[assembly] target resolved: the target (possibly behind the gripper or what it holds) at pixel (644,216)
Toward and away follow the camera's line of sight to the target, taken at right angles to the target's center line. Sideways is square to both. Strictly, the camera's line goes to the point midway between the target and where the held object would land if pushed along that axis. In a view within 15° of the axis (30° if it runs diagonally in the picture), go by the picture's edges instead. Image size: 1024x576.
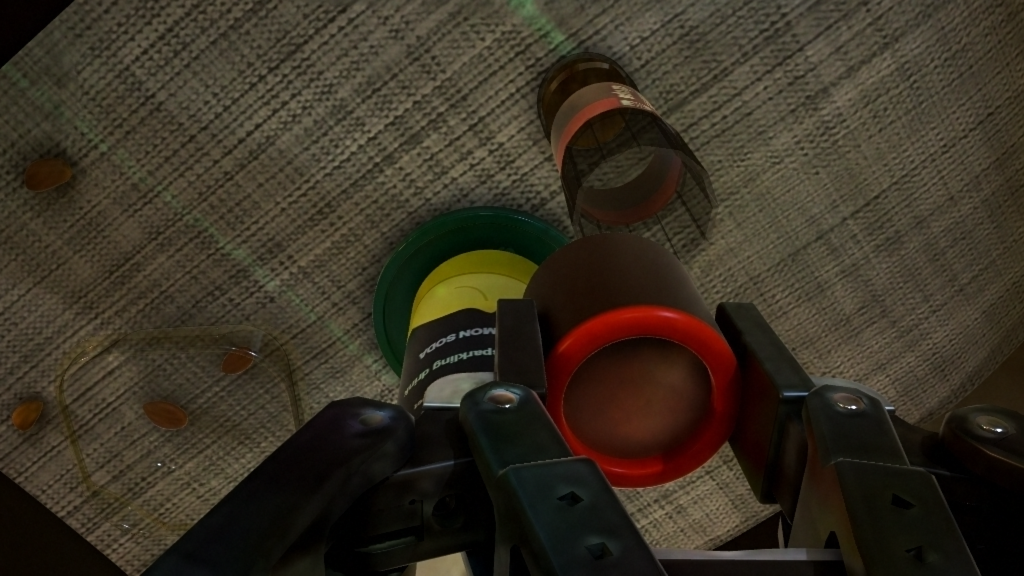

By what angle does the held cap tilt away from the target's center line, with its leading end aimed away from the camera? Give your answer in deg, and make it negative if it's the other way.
1
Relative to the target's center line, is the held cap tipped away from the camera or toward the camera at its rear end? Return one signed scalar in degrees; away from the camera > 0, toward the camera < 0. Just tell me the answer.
-1
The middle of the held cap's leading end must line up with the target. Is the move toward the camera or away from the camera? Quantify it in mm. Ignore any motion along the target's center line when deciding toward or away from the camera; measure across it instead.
toward, 11.8 mm
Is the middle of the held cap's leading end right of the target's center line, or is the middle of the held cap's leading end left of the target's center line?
left
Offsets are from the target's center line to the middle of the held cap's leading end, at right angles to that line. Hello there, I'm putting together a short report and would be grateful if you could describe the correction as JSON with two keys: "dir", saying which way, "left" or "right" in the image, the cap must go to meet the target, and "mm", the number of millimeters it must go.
{"dir": "right", "mm": 14.8}
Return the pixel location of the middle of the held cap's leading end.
(608, 315)
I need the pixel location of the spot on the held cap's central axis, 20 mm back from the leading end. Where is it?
(621, 361)
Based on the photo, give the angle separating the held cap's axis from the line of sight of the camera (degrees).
28°
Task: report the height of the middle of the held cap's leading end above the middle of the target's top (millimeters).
16.4 mm
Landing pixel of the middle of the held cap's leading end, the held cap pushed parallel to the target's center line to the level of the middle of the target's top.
(599, 282)
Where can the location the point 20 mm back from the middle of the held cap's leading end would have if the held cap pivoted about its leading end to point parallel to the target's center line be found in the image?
(621, 362)
